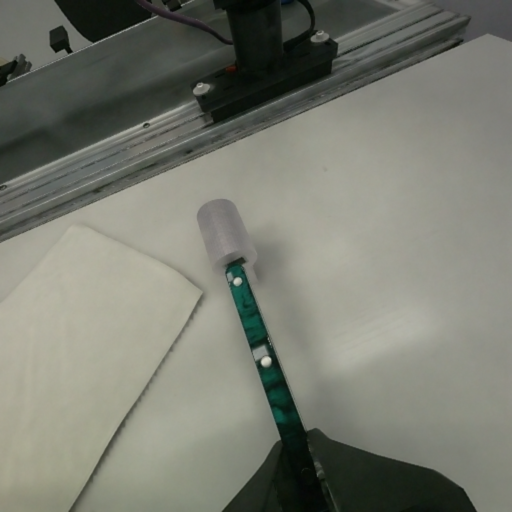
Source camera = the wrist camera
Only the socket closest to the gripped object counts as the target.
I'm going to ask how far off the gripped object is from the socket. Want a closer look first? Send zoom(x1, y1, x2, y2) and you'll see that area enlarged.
zoom(180, 230, 290, 340)
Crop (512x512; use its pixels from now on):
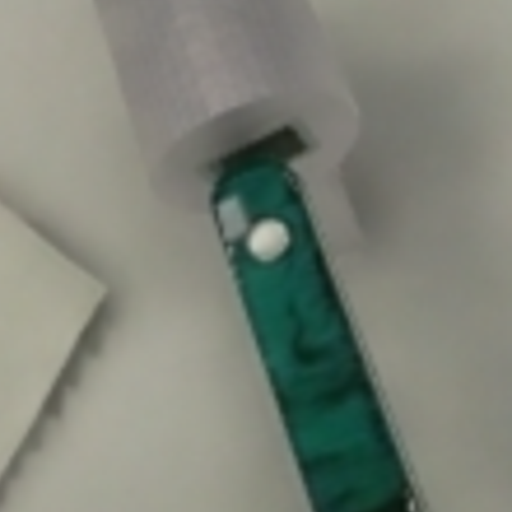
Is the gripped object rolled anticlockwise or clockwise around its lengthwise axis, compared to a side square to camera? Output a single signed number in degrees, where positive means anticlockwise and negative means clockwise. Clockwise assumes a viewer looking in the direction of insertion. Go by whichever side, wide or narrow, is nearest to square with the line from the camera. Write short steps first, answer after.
Across its leading end, its midline runs from (218, 182) to (281, 153)
Square to the camera, that would run from (216, 180) to (282, 156)
So it's rolled about 11° anticlockwise
=> 11
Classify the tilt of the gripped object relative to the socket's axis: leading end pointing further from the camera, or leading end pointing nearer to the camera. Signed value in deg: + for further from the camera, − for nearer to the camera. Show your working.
If it were straight, the gripped object would be seen about 62° from end-on
It's seen about 68° from end-on
Its back end leans 68 - 62 = 6° further from the camera, so its leading end points nearer to the camera
=> -6
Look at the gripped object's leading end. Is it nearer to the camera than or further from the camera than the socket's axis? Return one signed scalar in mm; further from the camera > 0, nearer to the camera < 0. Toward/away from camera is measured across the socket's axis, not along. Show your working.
Leading end at (249, 168), socket at (259, 157)
Gap along the axis ≈ 1.1 mm
Pushed straight in, it lands at (246, 161)
Its miss has a component of 0.5 px nearer to the camera
Scale that way ≈ 3.38 px/mm
Offset = 0.5 / 3.38 = 0.1 mm
=> -0.1
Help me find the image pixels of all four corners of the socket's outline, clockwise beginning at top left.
(203, 165), (290, 123), (311, 150), (230, 189)
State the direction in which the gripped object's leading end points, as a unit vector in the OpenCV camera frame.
[-0.36, -0.85, 0.39]
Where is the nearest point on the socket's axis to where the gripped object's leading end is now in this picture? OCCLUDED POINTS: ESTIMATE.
(261, 164)
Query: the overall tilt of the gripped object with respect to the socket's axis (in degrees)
5 degrees
